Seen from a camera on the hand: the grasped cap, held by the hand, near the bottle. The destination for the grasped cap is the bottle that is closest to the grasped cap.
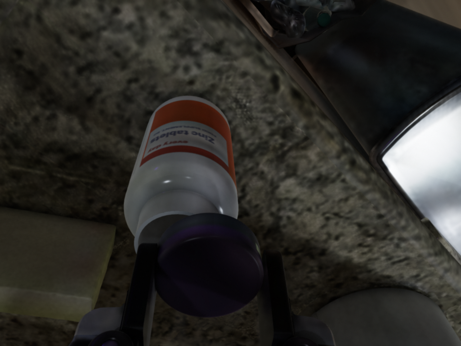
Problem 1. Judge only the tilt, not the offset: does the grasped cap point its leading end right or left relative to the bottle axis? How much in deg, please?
0°
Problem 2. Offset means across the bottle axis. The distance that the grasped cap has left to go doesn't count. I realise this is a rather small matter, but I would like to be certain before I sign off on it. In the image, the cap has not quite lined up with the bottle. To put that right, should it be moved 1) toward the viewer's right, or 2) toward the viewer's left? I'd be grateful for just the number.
2
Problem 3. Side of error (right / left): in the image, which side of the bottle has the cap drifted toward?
Right
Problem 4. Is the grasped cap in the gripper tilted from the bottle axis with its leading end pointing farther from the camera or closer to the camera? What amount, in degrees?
3° farther
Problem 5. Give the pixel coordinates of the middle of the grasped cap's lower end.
x=208, y=254
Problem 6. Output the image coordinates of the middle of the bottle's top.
x=178, y=245
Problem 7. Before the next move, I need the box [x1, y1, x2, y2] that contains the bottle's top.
[134, 210, 222, 277]
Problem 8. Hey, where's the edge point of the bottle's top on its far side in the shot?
x=177, y=277
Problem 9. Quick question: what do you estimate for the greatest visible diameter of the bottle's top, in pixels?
88
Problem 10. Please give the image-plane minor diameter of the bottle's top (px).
66
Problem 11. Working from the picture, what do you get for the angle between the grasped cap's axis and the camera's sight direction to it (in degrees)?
40
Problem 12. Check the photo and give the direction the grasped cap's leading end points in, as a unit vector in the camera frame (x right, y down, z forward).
[-0.05, -0.48, 0.88]
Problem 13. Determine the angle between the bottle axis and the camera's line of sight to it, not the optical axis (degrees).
42
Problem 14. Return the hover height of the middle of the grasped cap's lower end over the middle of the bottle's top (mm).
4.7
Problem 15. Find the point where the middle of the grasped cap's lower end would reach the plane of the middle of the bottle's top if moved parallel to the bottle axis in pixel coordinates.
x=208, y=246
